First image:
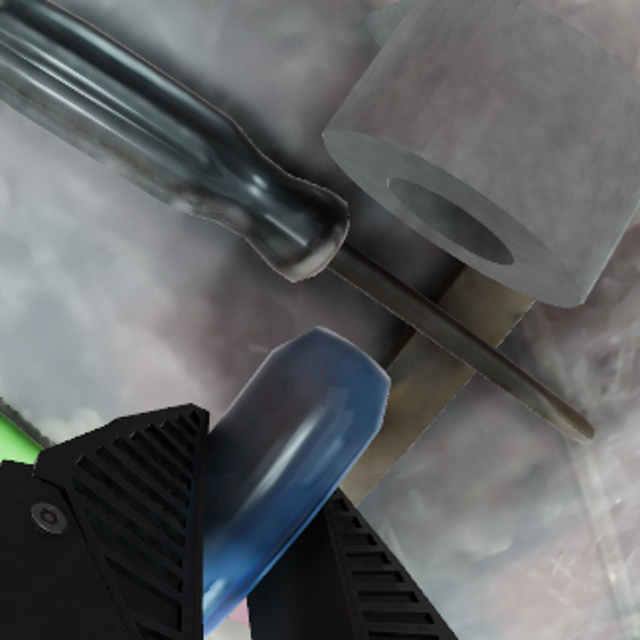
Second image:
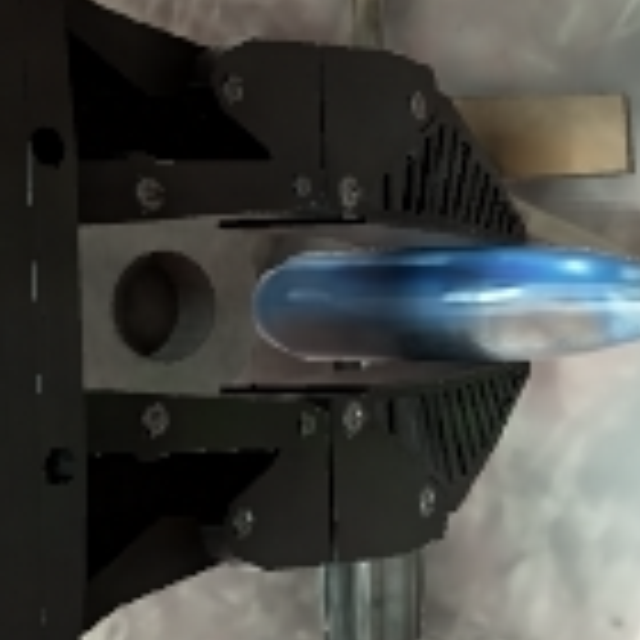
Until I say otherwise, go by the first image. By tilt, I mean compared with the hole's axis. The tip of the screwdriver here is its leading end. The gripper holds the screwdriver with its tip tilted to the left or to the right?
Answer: The tip is tilted to the right.
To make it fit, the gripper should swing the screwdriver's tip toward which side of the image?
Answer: Left
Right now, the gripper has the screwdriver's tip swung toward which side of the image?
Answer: Right
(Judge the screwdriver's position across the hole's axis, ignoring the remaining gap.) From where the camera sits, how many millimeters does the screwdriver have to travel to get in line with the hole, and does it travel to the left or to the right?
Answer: 1 mm, to the right
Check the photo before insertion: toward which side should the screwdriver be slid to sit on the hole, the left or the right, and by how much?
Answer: The right, 1 mm
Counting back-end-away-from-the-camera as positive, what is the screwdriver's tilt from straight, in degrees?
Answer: 9 degrees
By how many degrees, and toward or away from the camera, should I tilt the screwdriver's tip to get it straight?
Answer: 9 degrees, away from the camera.
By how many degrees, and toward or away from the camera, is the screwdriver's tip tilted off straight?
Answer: 9 degrees, toward the camera.
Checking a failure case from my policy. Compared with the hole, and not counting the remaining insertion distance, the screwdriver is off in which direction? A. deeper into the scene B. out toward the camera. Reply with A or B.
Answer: A
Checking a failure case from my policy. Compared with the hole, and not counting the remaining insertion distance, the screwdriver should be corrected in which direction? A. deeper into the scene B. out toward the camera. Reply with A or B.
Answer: B
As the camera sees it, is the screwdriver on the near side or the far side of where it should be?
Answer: the far side
